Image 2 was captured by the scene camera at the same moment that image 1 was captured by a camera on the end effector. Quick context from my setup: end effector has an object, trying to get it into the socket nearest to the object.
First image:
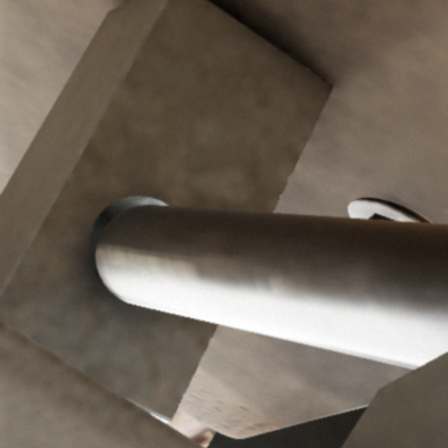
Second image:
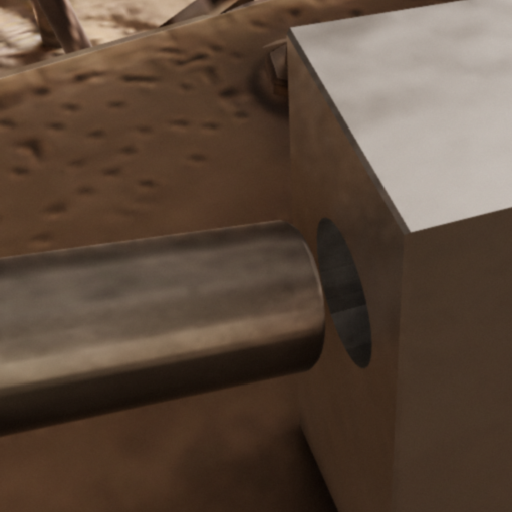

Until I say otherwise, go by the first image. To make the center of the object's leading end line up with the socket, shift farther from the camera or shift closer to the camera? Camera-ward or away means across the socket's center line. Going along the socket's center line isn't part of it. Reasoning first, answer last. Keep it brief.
The first image: leading end at [148, 255], socket at [141, 247]
The second image: leading end at [296, 295], socket at [343, 293]
Let g be the gap along the axis, d the offset away from the first image's camera, and s the offset downward in the first image
s ≈ 1.7 mm
In the first image it looks 0.9 mm out along the axis: 0.41 g + 0.91 d - 0.01 s = 0.9
In the second image it looks 5.9 mm out along the axis: 0.97 g + 0.23 d - 0.04 s = 5.9
Solving: g = 6.6 mm, d = -2.0 mm
Final answer: farther
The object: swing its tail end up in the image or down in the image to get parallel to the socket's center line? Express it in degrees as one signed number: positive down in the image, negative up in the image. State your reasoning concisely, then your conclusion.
Leading end at [148, 255]
50 mm back along its center line: [246, 269]
If it were straight, that would be at [275, 233]
The difference has a component of 30.5 px down in the image
At about 5.81 px/mm, that's 30.5 / 5.81 = 5.2 mm
Its tail end leans asin(5.2 / 50) = 6° that way, so its leading end points up in the image
Final answer: -6
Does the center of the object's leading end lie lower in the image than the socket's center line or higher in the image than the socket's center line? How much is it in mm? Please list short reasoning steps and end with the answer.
Leading end at [148, 255], socket at [141, 247]
Gap along the axis ≈ 6.6 mm
Pushed straight in, it lands at [133, 257]
Its miss has a component of 8.4 px down in the image
Scale that way ≈ 4.96 px/mm
Offset = 8.4 / 4.96 = 1.7 mm
Final answer: 1.7 mm lower
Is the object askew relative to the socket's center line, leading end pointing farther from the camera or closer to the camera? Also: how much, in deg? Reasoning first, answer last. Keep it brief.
If it were straight, the object would be seen about 25° from end-on
It's seen about 18° from end-on
Its tail end leans 25 - 18 = 7° closer to the camera, so its leading end points farther from the camera
Final answer: 7 degrees farther
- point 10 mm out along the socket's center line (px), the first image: [163, 243]
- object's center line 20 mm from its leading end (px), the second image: [136, 323]
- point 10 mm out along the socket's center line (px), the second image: [269, 313]
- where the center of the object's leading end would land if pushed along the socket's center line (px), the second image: [344, 282]
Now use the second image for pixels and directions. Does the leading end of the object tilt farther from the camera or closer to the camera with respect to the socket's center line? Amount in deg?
8 degrees farther
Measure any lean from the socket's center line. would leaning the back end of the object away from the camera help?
yes
